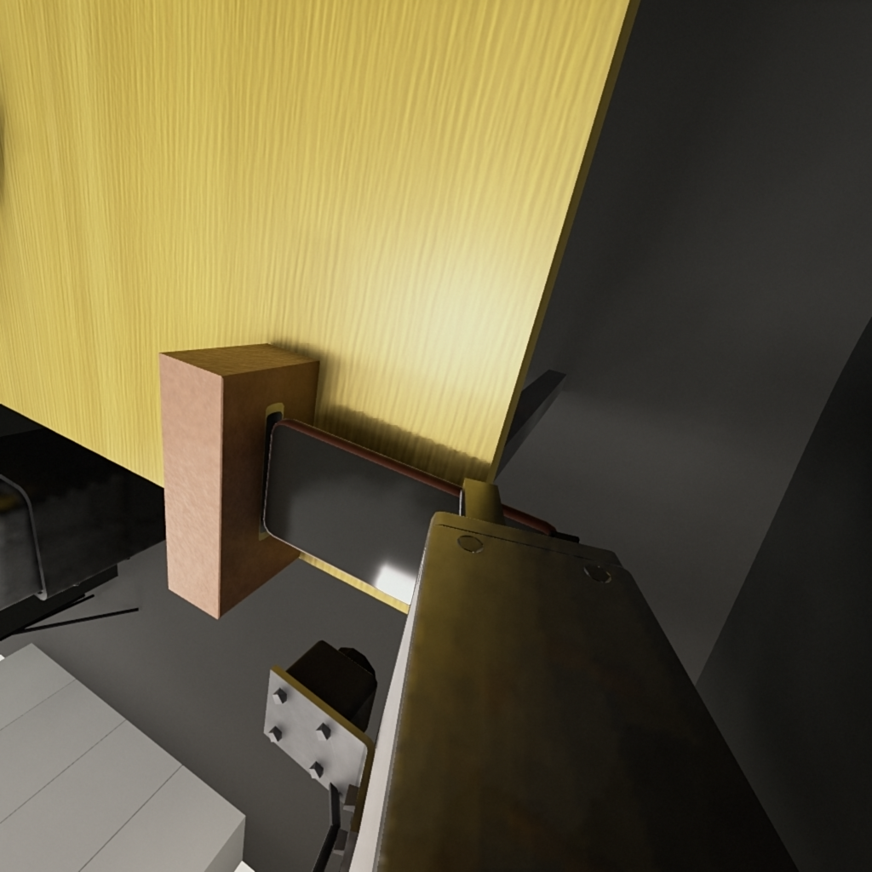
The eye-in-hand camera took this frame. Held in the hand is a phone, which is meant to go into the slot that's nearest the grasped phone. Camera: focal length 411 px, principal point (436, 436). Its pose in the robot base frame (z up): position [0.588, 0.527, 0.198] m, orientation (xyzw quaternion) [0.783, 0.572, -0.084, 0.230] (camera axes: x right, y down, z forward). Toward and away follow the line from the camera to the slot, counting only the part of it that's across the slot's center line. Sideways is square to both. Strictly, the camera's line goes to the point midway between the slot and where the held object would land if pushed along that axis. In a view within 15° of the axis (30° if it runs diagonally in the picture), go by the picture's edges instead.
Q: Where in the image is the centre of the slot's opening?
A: (270, 474)
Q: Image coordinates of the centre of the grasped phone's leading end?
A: (271, 474)
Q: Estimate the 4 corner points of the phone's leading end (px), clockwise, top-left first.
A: (270, 423), (281, 419), (271, 519), (261, 525)
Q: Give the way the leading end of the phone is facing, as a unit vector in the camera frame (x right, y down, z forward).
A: [-0.90, -0.34, 0.27]
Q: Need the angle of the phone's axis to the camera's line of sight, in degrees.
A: 56°
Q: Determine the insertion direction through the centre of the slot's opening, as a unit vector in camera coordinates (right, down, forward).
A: [-0.90, -0.32, 0.30]
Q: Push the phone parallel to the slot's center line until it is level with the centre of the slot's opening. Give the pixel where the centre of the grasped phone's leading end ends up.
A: (268, 473)
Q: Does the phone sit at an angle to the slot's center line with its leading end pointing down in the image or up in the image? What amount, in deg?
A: 0°
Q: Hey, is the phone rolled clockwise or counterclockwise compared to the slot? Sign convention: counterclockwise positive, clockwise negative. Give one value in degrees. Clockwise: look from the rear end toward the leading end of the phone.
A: -1
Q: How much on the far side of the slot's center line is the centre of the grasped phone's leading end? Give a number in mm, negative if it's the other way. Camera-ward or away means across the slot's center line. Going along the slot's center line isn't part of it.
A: -3
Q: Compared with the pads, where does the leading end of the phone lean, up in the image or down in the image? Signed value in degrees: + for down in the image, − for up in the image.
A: -1
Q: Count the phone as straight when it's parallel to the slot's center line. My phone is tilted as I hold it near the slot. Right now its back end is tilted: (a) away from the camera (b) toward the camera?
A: a
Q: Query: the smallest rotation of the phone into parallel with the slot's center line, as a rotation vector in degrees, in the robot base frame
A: [1, -1, 1]
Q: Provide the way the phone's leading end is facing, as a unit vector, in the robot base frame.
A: [-0.58, -0.82, 0.03]
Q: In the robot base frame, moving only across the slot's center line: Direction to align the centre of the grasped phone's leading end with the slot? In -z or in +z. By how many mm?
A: -z, 2 mm
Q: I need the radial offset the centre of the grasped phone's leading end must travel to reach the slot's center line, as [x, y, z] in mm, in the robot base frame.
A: [1.4, -0.9, -2.0]
